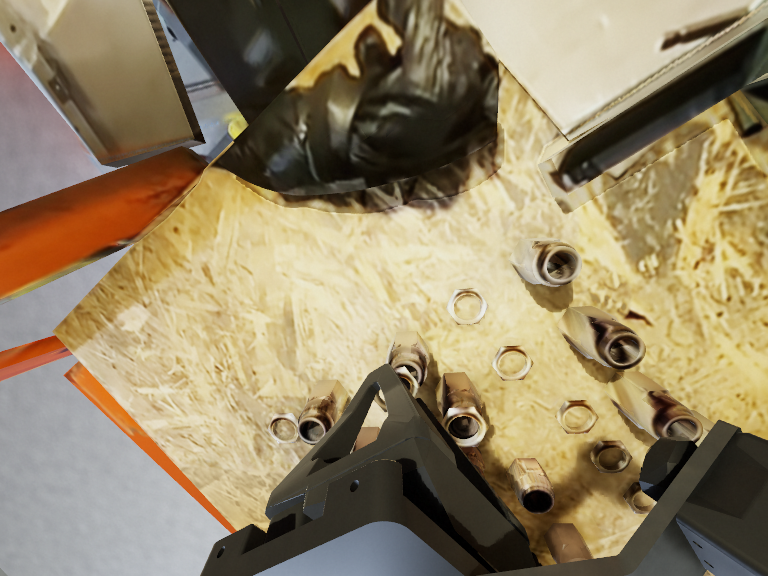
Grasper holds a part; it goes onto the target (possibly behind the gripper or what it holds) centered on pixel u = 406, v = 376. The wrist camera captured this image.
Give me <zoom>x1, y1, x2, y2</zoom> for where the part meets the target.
<zoom>320, 340, 440, 460</zoom>
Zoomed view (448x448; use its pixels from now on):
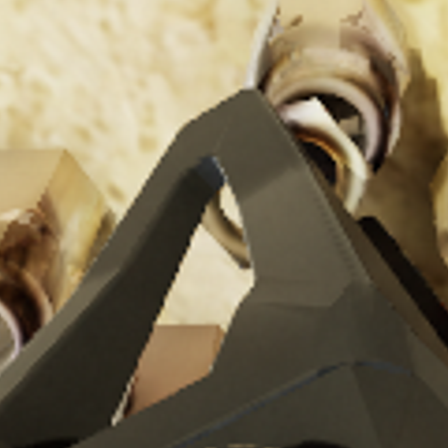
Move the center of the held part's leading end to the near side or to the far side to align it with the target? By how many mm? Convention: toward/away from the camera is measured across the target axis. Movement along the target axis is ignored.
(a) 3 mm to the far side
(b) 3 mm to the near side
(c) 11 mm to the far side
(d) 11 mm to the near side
b
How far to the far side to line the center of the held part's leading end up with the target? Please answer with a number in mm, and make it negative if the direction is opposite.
-3
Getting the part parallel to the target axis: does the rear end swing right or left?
Left
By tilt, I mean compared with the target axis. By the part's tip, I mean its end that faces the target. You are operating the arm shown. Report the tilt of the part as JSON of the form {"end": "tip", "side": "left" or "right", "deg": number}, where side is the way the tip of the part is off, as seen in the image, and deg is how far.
{"end": "tip", "side": "left", "deg": 16}
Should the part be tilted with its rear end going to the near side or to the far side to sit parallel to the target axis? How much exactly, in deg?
2 degrees to the near side
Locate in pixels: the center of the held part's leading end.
(277, 179)
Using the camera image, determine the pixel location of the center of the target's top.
(324, 135)
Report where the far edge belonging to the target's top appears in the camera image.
(319, 195)
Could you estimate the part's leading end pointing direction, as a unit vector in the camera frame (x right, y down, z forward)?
[-0.19, -0.25, 0.95]
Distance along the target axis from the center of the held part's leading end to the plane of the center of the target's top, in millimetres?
9 mm
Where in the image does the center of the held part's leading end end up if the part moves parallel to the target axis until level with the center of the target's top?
(281, 149)
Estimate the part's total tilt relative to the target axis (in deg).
17
